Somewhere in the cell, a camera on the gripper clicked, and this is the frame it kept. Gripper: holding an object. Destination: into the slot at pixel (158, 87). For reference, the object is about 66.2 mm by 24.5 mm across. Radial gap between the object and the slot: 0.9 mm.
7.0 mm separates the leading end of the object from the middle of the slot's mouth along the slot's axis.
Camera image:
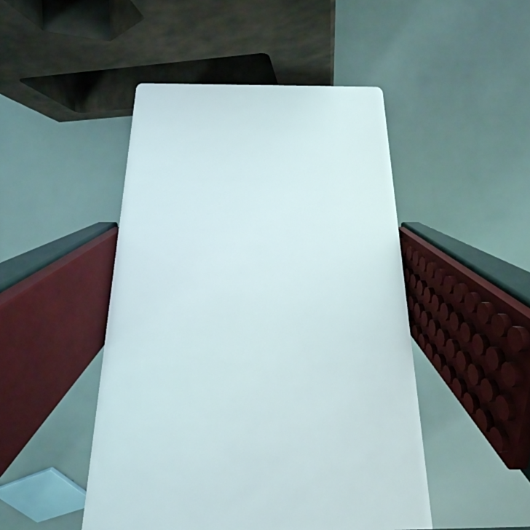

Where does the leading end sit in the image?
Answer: (261, 111)

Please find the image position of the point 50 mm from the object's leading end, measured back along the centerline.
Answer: (260, 275)

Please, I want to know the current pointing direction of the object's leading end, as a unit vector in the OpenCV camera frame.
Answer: [-0.01, -0.95, 0.31]

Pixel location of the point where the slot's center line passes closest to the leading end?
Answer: (159, 111)

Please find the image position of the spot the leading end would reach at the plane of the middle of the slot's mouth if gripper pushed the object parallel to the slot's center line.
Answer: (260, 88)

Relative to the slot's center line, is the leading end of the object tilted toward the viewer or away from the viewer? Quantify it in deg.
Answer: away, 17°

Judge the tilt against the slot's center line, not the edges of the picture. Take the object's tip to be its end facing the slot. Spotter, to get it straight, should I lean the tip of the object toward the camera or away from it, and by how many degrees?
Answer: Toward the camera, 17°

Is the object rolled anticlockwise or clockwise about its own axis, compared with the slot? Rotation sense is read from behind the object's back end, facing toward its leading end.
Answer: clockwise

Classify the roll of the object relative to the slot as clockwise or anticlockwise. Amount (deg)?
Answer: clockwise, 10°

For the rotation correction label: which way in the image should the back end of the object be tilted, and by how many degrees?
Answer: Right, 4°

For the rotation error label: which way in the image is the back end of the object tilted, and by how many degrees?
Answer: Left, 4°

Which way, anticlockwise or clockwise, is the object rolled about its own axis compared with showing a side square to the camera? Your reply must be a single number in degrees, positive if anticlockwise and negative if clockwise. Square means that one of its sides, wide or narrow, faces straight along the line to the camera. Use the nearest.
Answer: 1
